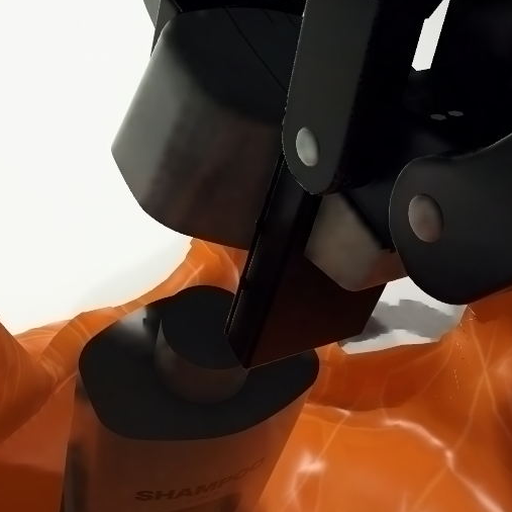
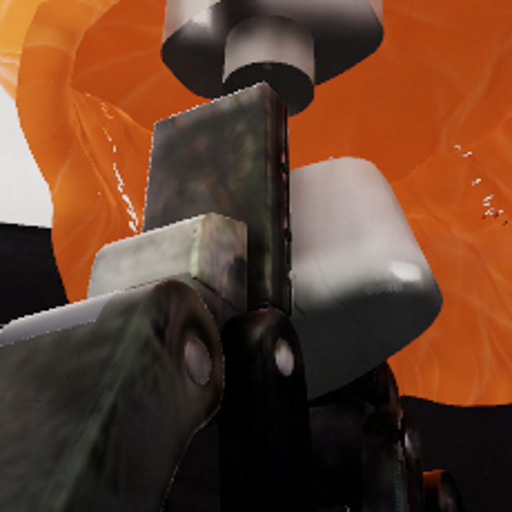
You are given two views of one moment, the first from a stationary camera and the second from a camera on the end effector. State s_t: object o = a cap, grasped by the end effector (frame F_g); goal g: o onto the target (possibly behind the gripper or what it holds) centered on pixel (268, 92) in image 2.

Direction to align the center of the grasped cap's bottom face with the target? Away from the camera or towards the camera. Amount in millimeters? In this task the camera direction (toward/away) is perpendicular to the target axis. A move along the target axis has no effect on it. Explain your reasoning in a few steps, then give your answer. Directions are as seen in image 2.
Image 2: leading end at (266, 244), target at (268, 92)
Image 1: leading end at (252, 184), target at (211, 326)
Let g be the gap along the axis, d the offset away from image 2's camera, and s the offset to the right in image 2
s ≈ 0.4 mm
In image 2 it looks 25.1 mm out along the axis: 0.78 g + 0.62 d = 25.1
In image 1 it looks 22.1 mm out along the axis: 0.59 g - 0.79 d + 0.14 s = 22.1
Solving: g = 34.1 mm, d = -2.4 mm
Answer: away, 2.4 mm
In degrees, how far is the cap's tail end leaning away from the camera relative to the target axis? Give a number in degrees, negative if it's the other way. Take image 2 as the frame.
-11
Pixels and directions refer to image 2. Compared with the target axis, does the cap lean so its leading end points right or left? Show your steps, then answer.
Leading end at (266, 244)
10 mm back along its center line: (280, 294)
If it were straight, that would be at (265, 301)
The difference has a component of 15.5 px right
At about 6.33 px/mm, that's 15.5 / 6.33 = 2.4 mm
Its tail end leans asin(2.4 / 10) = 14° that way, so its leading end points left
Answer: left
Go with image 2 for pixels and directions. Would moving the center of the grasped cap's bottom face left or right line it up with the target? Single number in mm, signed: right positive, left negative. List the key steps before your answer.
Leading end at (266, 244), target at (268, 92)
Gap along the axis ≈ 34.0 mm
Pushed straight on, it lands at (270, 84)
Its miss has a component of 2.0 px right
Scale that way ≈ 5.19 px/mm
Offset = 2.0 / 5.19 = 0.4 mm
Answer: -0.4
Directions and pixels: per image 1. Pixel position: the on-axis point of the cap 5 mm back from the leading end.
(267, 159)
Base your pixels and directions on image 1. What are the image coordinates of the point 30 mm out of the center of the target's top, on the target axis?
(244, 213)
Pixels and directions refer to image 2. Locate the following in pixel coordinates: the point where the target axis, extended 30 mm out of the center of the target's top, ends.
(264, 230)
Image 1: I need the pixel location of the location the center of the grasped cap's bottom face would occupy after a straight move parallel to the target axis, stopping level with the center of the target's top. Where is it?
(214, 315)
